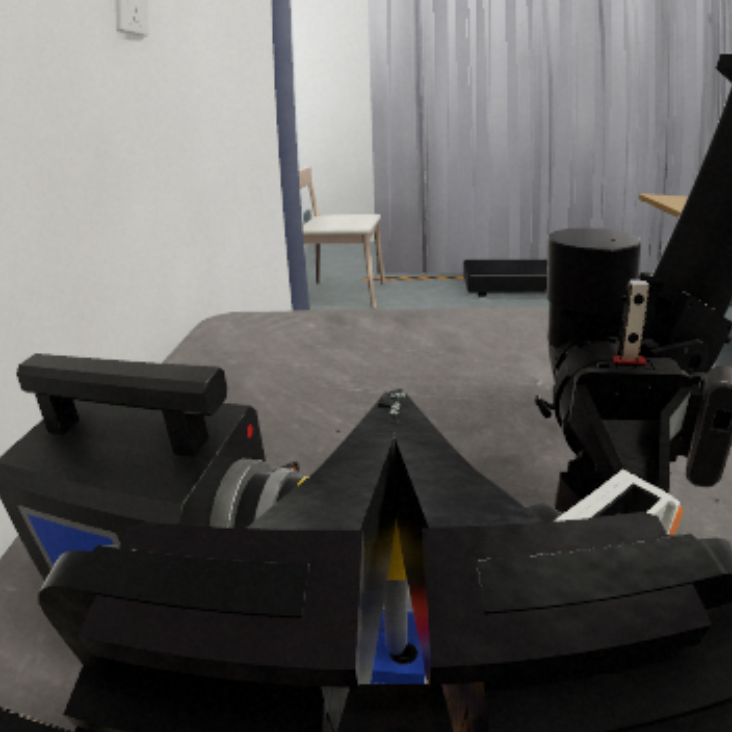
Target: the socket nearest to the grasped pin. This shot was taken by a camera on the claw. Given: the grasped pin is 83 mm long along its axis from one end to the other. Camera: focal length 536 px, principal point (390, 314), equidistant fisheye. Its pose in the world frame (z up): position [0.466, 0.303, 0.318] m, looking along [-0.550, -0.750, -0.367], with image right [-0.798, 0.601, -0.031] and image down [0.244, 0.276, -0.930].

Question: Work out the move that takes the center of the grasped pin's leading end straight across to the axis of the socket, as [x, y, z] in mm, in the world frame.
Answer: [-1.5, 2.0, 0.0]
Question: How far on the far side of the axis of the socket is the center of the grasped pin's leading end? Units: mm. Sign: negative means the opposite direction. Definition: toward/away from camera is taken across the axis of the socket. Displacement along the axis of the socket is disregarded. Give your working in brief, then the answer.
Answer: Bottom at (396, 650), socket at (403, 653)
Gap along the axis ≈ 1.0 mm
Pushed straight in, it lands at (396, 651)
Its miss has a component of 1.9 px further from the camera
Scale that way ≈ 2.39 px/mm
Offset = 1.9 / 2.39 = 0.8 mm
Answer: 0.8
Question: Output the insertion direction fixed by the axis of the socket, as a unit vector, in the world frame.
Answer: [0.00, 0.00, -1.00]
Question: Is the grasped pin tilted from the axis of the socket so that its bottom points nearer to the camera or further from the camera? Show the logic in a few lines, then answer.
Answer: If it were straight, the grasped pin would be seen about 33° from end-on
It's seen about 29° from end-on
Its back end leans 33 - 29 = 4° nearer to the camera, so its bottom points further from the camera
Answer: Further
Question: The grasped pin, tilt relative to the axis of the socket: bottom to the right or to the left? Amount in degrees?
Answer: 1 deg left
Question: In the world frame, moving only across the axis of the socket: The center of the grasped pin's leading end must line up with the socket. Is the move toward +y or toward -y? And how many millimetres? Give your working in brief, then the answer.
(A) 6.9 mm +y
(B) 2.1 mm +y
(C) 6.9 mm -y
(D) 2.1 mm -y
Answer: Move to the right ≈ 2.4 mm, along [-0.81, 0.59, 0.00]
Move further from the camera ≈ -0.8 mm, along [-0.59, -0.81, 0.00]
y: 2.4 × 0.59 + -0.8 × -0.81 = 2.1 mm
Answer: B
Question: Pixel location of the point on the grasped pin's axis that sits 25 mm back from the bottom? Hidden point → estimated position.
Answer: (395, 611)
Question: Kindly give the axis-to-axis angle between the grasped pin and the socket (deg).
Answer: 4
